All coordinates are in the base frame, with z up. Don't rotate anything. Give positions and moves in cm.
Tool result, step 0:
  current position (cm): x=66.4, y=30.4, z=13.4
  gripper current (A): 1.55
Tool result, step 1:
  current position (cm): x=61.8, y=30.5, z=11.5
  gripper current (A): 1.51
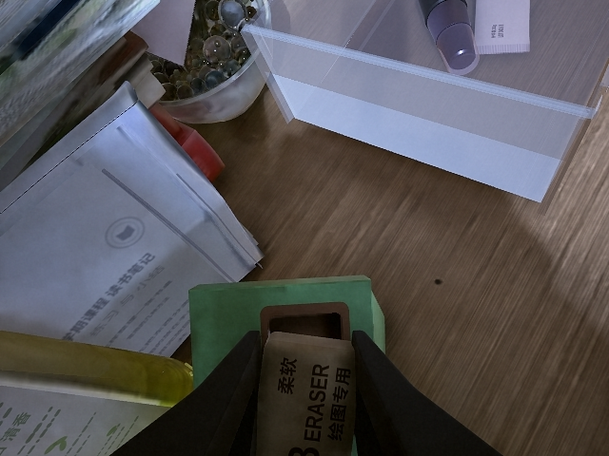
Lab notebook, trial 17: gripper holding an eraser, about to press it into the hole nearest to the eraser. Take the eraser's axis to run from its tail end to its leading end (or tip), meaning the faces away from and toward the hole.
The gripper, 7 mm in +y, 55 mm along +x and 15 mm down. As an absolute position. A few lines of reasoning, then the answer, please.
Now at x=61.8, y=30.5, z=11.5
Move by x=5.5, y=0.7, z=-1.5
x: 61.8 + 5.5 = 67.3
y: 30.5 + 0.7 = 31.2
z: 11.5 - 1.5 = 10.0
So: x=67.3, y=31.2, z=10.0
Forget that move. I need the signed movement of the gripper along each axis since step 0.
x=-4.6, y=0.1, z=-1.9
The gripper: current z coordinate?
11.5
